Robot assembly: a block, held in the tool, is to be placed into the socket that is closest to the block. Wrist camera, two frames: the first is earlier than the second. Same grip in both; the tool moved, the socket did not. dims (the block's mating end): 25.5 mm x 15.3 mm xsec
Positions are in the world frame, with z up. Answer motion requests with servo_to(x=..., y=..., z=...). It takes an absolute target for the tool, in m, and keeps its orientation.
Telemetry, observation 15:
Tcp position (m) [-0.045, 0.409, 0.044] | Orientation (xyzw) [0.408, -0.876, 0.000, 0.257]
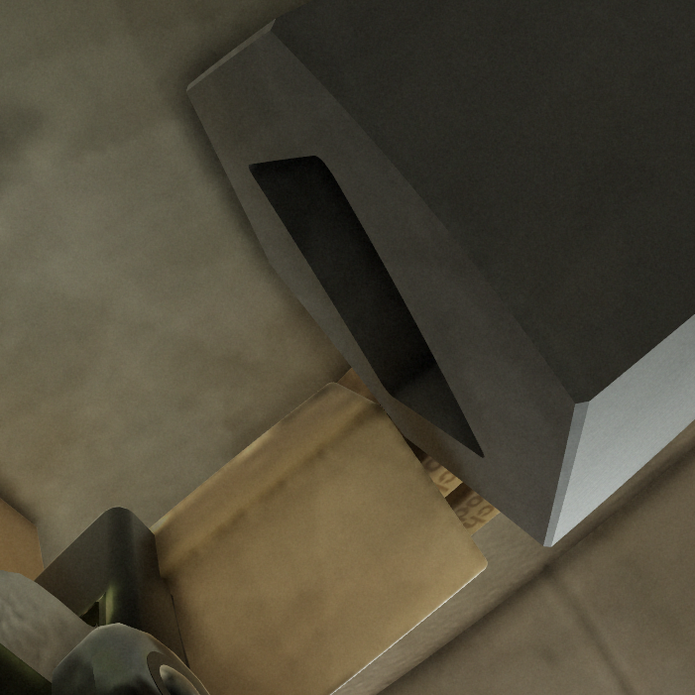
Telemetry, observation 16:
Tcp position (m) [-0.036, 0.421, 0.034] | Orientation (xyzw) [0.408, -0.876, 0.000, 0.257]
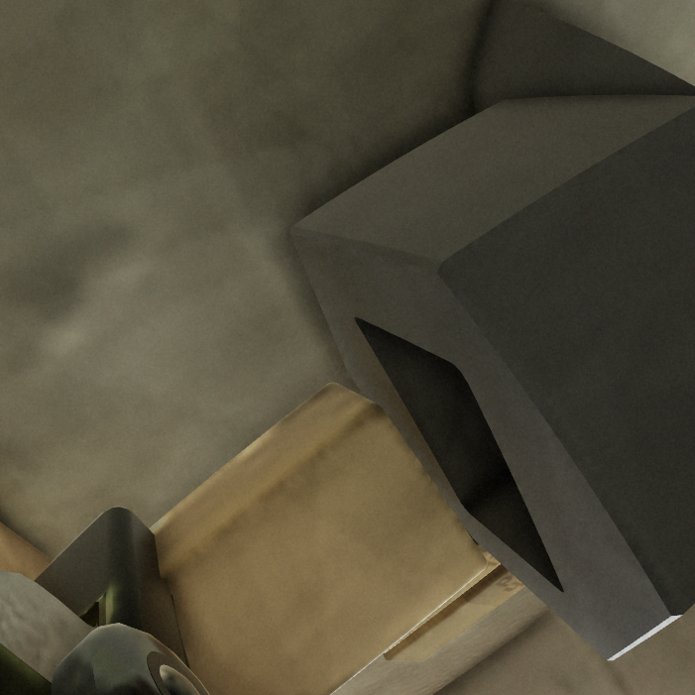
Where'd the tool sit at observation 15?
[-0.045, 0.409, 0.044]
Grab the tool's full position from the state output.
[-0.036, 0.421, 0.034]
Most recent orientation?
[0.408, -0.876, 0.000, 0.257]
